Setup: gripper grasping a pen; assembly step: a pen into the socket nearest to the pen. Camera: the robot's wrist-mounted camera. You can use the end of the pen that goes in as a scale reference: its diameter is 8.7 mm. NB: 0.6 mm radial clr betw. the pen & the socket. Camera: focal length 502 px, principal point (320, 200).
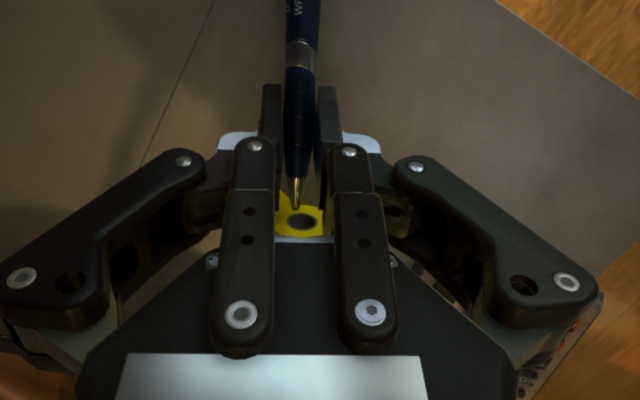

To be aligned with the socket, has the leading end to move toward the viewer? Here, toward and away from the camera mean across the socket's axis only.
yes
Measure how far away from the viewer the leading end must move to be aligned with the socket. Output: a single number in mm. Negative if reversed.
-3.8
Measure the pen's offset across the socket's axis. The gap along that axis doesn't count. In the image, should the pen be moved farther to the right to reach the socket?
Yes
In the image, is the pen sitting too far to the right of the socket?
No
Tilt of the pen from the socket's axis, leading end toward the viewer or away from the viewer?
toward
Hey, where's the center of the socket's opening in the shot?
(302, 221)
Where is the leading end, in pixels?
(295, 209)
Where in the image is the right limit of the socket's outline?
(315, 222)
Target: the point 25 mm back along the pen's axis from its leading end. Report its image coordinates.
(297, 147)
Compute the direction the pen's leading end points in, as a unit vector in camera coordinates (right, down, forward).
[-0.06, 0.88, 0.47]
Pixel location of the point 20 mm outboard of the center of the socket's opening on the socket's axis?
(304, 175)
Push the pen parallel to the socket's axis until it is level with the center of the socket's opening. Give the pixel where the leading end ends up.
(295, 215)
